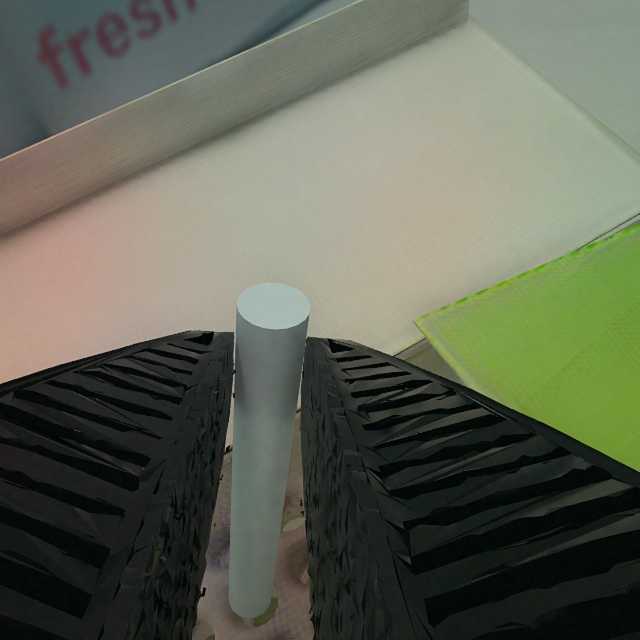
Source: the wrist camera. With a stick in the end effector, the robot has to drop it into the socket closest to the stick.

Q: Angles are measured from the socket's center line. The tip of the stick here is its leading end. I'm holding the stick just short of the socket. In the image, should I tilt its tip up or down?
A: Up
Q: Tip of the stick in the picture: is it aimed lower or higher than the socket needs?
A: lower
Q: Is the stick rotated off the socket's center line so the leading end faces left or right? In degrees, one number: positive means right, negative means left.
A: -12
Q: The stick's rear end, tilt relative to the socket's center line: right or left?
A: Right
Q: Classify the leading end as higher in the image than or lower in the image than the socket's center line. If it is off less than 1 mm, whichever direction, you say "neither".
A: neither
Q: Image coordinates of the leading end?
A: (249, 598)
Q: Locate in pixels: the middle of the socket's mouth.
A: (255, 601)
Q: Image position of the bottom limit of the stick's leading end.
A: (248, 619)
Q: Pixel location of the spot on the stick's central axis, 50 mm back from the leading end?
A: (264, 421)
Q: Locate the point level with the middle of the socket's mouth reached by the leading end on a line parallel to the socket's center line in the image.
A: (254, 602)
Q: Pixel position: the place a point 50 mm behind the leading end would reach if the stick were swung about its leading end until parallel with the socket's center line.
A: (168, 517)
